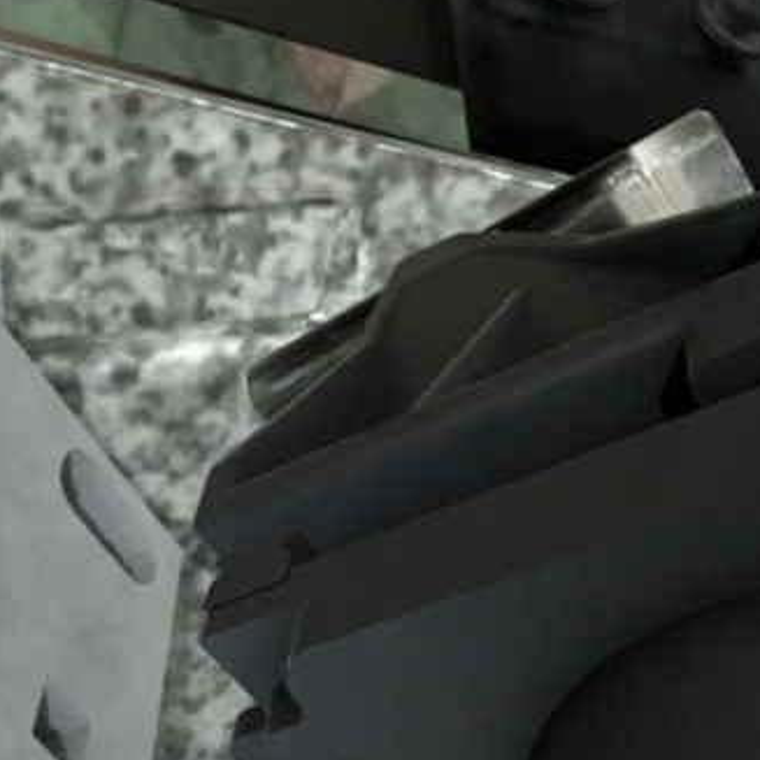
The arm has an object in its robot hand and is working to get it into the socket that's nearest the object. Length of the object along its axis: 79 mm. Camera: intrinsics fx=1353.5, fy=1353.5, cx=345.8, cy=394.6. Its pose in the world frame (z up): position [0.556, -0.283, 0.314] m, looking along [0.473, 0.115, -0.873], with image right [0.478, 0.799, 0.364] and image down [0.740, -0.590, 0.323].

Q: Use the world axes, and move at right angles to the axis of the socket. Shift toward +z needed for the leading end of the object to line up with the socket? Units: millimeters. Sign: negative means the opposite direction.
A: -1.2
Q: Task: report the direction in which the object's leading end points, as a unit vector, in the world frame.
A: [0.07, -0.92, -0.39]
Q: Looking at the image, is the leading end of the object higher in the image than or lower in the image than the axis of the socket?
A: Higher
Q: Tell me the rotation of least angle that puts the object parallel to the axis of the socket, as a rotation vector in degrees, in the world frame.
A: [2, 2, -4]
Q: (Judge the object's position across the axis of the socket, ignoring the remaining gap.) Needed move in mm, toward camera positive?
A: -2.5 mm
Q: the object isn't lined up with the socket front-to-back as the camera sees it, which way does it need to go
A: back, away from the camera
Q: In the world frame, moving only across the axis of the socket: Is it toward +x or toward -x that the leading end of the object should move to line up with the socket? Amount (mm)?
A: +x, 2.6 mm
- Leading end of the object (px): [283, 428]
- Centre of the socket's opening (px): [110, 518]
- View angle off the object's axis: 72°
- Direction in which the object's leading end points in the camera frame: [-0.84, 0.47, 0.27]
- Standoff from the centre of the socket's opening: 34.9 mm
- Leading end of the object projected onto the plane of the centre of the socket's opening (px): [100, 512]
